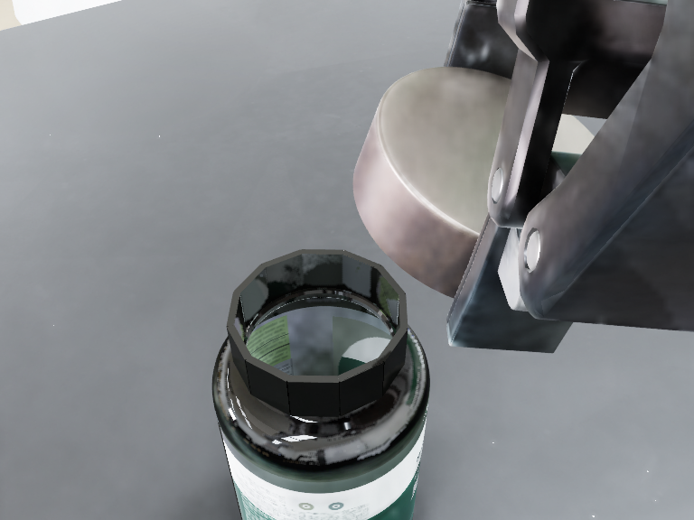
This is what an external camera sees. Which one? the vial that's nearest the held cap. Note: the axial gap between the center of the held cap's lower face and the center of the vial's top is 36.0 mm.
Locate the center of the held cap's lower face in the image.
(468, 208)
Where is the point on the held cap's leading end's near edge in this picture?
(470, 304)
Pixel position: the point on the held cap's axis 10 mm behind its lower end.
(487, 177)
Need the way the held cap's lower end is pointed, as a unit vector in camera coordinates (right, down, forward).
[-0.27, 0.61, 0.75]
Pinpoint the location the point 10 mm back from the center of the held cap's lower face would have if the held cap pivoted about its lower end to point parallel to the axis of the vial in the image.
(474, 172)
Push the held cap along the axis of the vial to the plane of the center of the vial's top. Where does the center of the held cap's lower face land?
(451, 315)
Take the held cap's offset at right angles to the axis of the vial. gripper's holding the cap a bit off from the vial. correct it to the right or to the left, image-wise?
to the left
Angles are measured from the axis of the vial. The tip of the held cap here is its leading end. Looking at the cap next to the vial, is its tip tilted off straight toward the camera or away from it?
Its tip is tilted off away from the camera.
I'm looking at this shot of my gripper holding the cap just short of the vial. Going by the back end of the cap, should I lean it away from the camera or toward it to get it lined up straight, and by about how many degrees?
Away from the camera, 6°
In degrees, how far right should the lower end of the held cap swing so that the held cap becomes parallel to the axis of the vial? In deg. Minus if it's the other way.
16
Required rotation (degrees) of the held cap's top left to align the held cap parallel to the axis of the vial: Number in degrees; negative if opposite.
16
